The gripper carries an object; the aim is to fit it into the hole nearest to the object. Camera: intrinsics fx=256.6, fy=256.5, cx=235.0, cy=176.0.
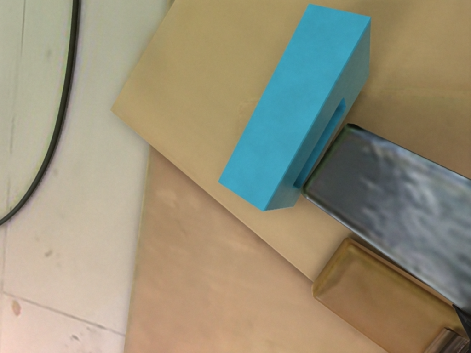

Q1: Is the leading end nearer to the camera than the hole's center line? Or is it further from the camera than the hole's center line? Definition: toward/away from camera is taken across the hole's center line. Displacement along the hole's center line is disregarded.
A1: Further
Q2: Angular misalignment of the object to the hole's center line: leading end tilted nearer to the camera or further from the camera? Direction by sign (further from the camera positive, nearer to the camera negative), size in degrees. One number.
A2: 7.0
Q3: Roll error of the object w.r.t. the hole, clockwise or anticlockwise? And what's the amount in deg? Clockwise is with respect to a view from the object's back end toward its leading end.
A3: 0.5° anticlockwise
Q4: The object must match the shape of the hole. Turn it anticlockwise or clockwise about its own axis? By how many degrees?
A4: 0.5° clockwise
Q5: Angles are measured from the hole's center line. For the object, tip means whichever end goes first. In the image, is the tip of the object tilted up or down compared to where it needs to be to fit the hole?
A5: up
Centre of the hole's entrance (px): [319, 146]
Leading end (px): [324, 160]
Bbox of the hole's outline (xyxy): [291, 95, 346, 188]
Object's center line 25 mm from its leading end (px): [356, 178]
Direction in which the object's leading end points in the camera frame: [-0.67, -0.54, 0.51]
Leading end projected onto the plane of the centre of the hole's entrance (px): [319, 157]
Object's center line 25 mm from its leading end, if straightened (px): [358, 176]
